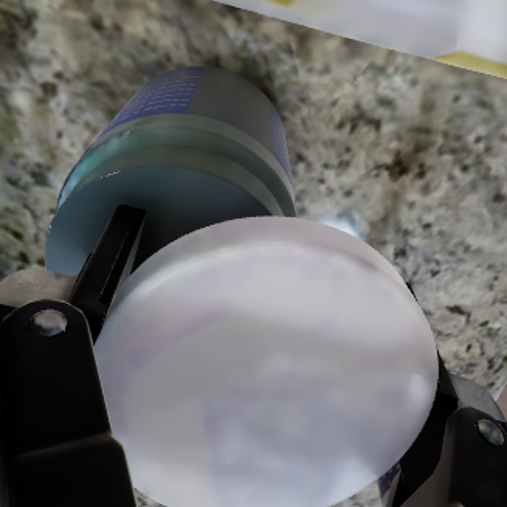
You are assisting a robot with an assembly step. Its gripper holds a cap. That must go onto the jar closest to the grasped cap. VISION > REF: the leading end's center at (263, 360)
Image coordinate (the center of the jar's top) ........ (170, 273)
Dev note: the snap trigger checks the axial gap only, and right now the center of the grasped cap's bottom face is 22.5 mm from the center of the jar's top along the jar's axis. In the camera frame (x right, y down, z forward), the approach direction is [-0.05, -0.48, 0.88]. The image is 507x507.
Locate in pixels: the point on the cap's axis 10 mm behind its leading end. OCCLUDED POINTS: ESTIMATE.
(266, 396)
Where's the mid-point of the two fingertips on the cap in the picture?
(265, 256)
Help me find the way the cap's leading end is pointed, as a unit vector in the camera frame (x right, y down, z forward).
[-0.11, -0.33, 0.94]
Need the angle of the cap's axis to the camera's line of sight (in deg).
40 degrees
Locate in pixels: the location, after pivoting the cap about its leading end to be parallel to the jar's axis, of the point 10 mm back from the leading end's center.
(263, 402)
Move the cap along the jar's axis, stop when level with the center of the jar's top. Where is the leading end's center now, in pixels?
(263, 288)
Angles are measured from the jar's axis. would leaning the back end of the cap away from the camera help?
yes
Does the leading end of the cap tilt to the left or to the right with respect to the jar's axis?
left
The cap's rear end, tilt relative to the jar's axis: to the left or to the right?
right
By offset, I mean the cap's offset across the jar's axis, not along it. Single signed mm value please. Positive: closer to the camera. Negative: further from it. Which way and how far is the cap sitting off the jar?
-1.6
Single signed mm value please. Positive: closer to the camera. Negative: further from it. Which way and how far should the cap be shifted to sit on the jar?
1.6
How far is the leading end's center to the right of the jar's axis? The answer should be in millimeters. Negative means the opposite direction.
23.2
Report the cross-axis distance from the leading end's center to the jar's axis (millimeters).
23.2 mm
